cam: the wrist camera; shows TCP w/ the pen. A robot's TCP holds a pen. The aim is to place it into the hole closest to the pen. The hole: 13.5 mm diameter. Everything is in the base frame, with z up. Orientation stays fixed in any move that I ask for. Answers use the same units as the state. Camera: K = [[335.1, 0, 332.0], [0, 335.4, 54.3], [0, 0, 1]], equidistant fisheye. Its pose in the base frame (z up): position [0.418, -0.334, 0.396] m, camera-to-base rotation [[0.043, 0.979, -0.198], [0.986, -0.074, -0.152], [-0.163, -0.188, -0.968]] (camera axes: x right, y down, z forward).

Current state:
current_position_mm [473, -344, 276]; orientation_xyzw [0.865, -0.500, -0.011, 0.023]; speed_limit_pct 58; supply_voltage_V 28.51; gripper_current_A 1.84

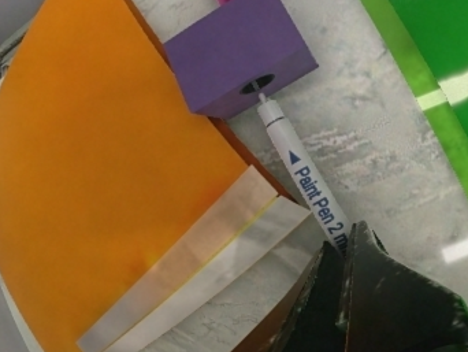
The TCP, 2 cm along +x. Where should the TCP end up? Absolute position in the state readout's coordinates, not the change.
[493, -344, 276]
